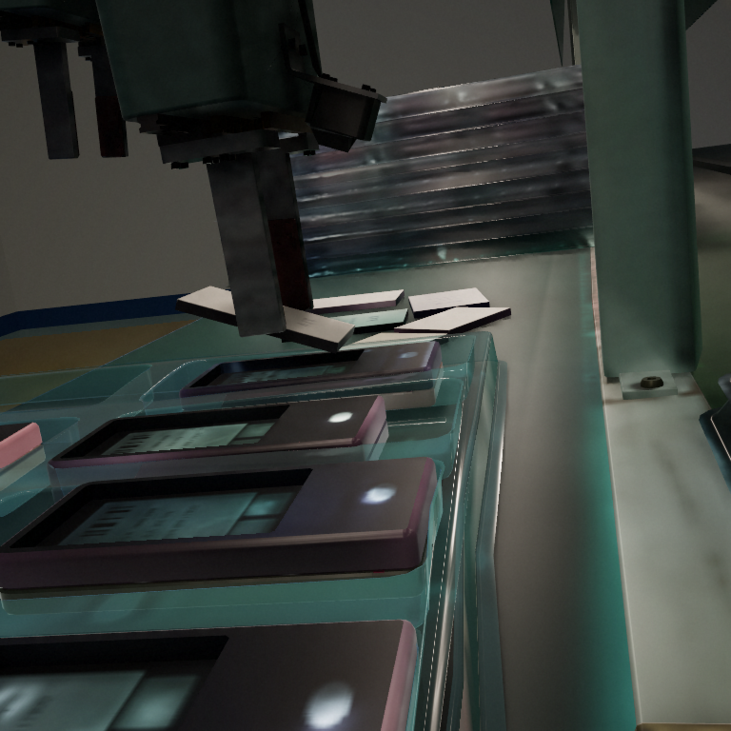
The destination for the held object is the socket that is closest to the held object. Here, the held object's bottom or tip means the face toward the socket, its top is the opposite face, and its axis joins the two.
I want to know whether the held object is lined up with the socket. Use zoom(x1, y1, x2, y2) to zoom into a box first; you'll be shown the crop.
zoom(60, 180, 430, 550)
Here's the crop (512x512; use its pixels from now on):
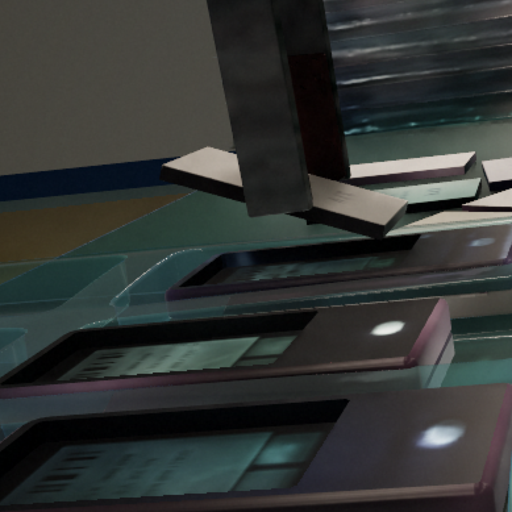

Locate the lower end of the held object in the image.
[287, 197]

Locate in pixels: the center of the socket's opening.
[304, 259]

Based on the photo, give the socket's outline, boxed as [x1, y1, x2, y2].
[176, 234, 423, 287]

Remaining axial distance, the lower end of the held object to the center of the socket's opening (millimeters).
21.8 mm

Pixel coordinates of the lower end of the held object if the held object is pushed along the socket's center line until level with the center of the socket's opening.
[298, 267]

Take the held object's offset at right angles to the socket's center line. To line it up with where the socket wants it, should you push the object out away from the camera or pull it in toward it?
Push out

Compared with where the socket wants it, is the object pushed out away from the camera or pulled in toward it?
Pulled in

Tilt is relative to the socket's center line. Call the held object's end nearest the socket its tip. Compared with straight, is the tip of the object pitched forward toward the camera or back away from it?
The tip is pitched back away from the camera.

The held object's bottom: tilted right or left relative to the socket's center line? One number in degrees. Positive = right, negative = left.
-21

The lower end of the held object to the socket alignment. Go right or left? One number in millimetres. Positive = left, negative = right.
-2.1

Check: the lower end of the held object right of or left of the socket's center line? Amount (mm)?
2.1 mm left
